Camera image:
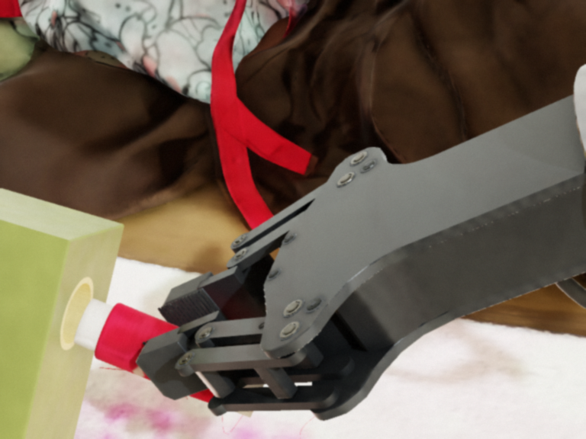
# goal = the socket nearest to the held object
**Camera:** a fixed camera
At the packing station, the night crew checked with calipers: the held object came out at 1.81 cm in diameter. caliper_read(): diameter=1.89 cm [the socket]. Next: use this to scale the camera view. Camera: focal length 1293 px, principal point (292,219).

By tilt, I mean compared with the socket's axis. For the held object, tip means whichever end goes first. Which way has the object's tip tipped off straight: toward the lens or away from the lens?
Toward the lens, by 10°.

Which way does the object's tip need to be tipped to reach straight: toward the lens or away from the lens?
Away from the lens, by 10°.

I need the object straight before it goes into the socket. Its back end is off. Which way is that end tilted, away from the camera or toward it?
Away from the camera.

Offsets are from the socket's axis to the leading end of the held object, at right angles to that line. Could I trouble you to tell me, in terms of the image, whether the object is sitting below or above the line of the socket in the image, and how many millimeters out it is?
Below, 1.5 mm

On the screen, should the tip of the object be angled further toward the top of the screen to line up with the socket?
No
